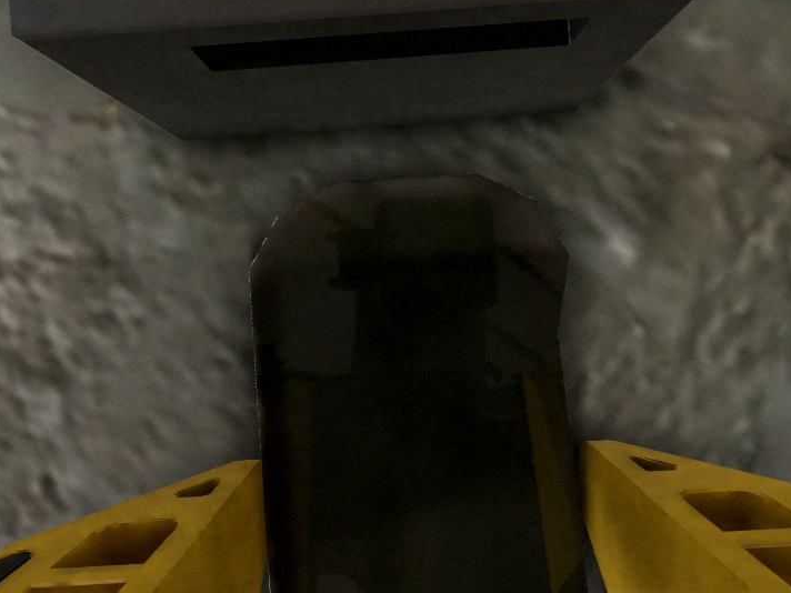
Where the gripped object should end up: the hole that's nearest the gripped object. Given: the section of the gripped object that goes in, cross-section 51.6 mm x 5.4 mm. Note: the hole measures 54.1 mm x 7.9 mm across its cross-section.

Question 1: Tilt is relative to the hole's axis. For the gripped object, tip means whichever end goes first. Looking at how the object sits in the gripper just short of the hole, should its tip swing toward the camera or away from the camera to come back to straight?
Its tip should swing 2° away from the camera.
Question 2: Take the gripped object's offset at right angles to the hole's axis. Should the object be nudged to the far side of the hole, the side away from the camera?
No
